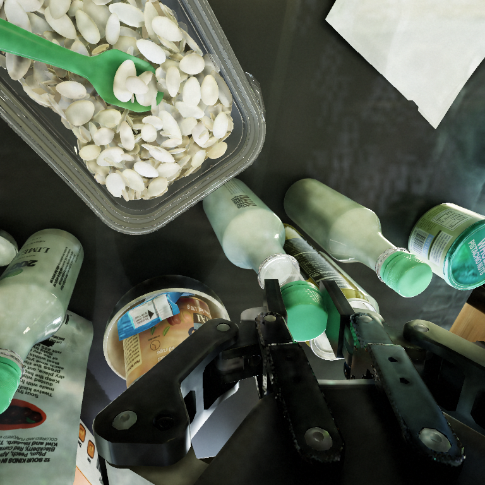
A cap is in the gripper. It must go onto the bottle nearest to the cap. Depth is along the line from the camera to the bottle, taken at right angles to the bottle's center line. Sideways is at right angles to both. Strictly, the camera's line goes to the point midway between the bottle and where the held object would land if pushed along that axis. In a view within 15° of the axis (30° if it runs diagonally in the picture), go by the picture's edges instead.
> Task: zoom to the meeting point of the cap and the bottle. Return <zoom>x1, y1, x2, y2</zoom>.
<zoom>250, 260, 350, 360</zoom>
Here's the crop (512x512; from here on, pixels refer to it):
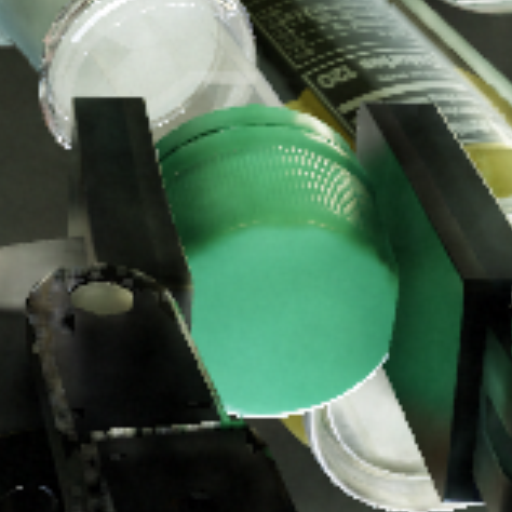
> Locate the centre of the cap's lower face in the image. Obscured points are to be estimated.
(244, 204)
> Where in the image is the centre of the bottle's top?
(204, 149)
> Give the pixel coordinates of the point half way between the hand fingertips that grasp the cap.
(245, 185)
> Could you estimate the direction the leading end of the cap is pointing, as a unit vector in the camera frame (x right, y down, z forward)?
[0.00, -0.46, 0.89]
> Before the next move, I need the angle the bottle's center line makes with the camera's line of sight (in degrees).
41
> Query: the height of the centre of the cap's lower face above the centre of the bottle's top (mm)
11
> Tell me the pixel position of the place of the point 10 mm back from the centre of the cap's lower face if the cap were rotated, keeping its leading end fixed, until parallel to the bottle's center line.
(286, 263)
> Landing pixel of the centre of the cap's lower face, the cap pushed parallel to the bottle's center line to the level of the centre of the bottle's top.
(204, 148)
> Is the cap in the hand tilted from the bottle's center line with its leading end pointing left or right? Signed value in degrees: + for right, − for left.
+14
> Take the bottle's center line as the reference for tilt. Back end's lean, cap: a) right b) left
b
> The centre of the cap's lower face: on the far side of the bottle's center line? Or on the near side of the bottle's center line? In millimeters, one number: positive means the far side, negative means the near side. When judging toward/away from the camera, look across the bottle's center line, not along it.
0
